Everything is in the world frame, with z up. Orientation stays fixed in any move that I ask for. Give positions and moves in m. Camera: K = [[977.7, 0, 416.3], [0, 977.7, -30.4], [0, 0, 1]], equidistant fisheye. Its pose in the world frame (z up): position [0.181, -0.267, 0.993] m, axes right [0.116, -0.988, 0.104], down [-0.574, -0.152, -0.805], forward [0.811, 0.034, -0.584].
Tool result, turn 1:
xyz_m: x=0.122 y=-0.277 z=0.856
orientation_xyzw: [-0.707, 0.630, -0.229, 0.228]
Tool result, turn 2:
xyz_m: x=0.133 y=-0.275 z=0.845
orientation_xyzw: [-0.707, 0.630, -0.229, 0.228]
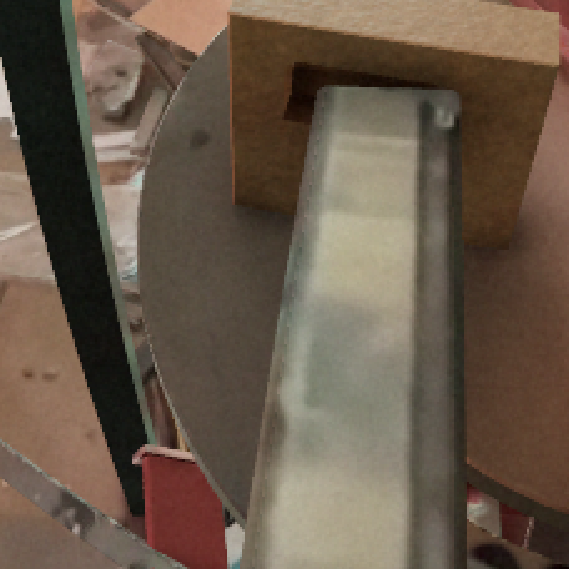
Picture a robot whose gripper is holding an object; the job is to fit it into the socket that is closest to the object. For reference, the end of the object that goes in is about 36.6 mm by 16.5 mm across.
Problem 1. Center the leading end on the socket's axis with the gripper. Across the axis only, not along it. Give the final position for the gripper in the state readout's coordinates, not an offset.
x=0.133 y=-0.268 z=0.842
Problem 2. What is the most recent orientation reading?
[-0.707, 0.630, -0.229, 0.228]
